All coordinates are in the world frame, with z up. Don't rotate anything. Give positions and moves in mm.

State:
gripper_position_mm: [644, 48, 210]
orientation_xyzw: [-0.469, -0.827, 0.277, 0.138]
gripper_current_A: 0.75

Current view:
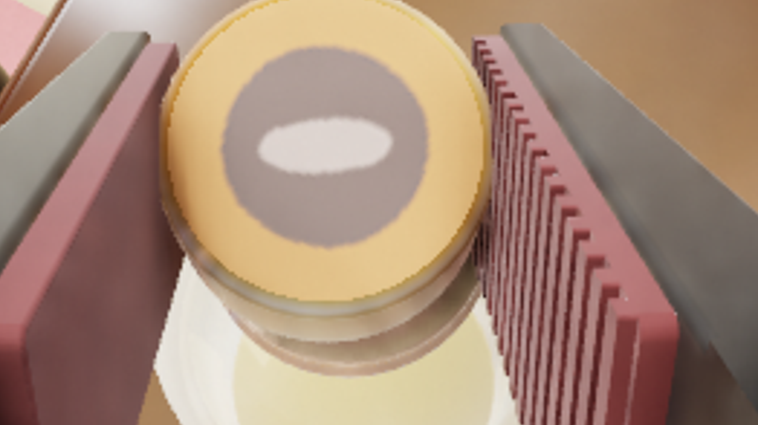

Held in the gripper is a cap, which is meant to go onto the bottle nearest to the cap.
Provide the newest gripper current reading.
0.75 A
